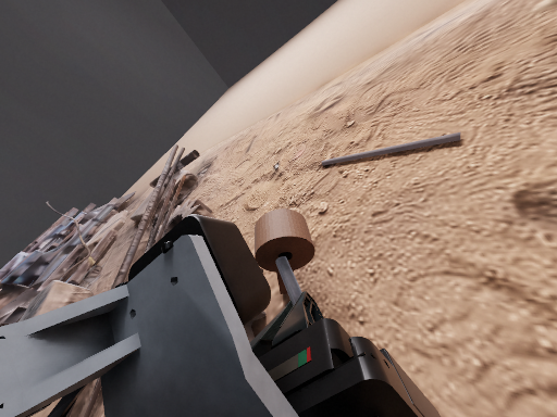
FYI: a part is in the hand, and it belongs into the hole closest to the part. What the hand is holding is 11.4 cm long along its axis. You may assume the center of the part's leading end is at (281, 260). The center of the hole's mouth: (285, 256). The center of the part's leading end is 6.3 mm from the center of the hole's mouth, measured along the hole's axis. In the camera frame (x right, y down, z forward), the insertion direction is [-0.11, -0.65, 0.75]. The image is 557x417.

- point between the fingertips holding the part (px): (300, 303)
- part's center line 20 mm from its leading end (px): (288, 277)

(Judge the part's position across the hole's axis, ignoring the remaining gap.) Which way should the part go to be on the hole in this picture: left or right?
right

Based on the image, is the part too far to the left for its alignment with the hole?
Yes
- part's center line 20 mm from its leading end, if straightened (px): (283, 278)
